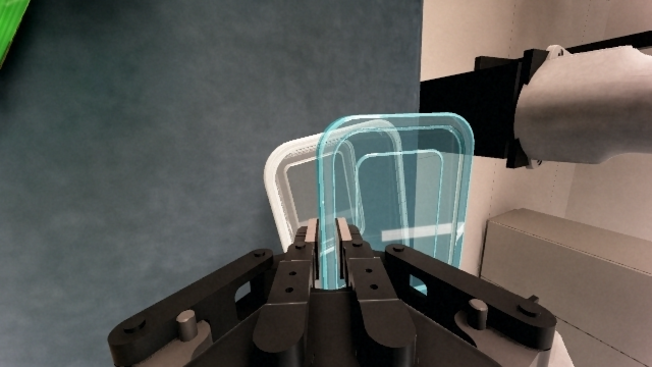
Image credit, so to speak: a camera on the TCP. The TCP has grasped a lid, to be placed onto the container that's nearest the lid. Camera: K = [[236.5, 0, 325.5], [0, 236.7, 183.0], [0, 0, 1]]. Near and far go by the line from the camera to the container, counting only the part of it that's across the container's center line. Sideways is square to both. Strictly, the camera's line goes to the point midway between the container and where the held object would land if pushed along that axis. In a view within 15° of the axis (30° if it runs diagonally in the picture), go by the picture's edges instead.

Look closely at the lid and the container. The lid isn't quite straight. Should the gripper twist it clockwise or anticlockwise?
anticlockwise

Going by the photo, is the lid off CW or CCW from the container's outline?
It's off 10° CW.

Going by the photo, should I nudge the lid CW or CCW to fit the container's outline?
Nudge it 10° CCW.

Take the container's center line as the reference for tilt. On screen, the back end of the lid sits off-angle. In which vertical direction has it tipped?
Down

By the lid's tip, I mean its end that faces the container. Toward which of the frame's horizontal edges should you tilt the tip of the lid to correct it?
Toward the bottom edge

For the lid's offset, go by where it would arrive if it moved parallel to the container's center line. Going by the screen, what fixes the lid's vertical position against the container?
Bring it lower

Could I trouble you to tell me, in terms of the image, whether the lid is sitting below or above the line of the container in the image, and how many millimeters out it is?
Above, 19.0 mm

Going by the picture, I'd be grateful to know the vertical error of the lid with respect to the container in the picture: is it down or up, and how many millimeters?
Up, 19.0 mm

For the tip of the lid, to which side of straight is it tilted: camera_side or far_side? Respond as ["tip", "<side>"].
["tip", "far_side"]

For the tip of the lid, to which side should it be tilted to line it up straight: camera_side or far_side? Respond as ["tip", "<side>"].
["tip", "camera_side"]

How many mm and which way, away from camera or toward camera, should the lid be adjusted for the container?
14.9 mm toward the camera.

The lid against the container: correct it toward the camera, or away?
toward the camera

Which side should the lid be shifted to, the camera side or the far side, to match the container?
The camera side, 14.9 mm.
